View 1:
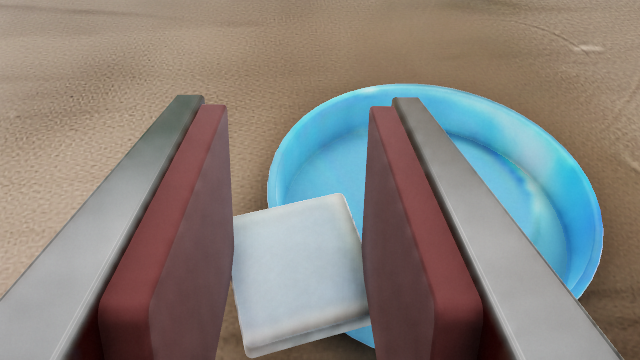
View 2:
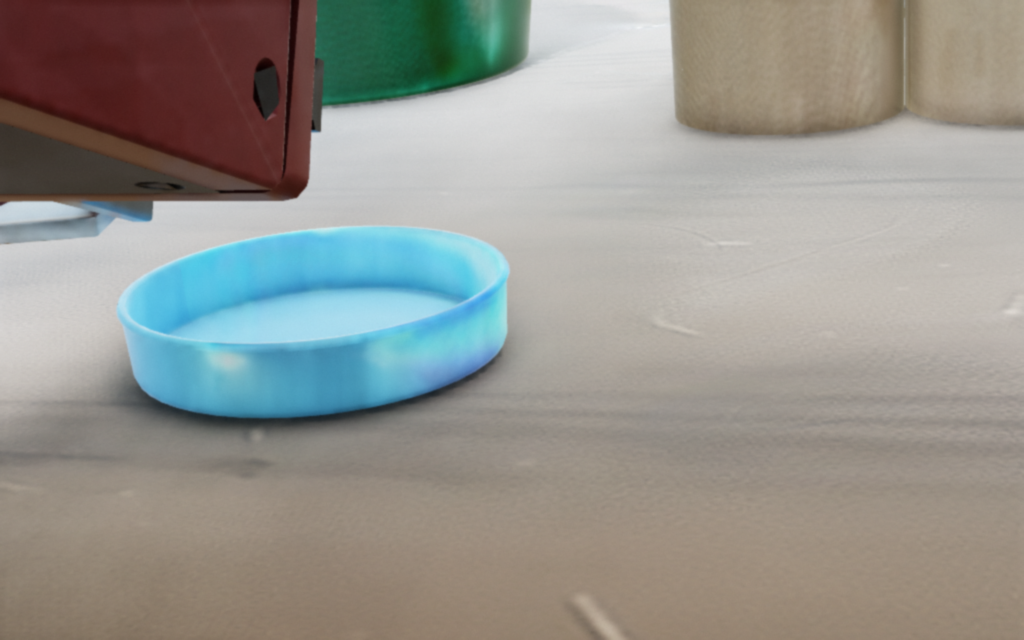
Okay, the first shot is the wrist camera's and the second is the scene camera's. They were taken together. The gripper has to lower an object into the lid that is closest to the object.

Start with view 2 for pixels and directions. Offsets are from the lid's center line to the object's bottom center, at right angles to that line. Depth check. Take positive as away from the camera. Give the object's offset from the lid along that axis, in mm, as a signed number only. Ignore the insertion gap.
-16.2
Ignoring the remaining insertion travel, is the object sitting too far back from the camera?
No.
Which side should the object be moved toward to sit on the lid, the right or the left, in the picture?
right
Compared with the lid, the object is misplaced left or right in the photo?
Left
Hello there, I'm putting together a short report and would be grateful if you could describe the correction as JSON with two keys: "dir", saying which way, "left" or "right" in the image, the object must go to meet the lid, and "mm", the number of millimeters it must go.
{"dir": "right", "mm": 39.9}
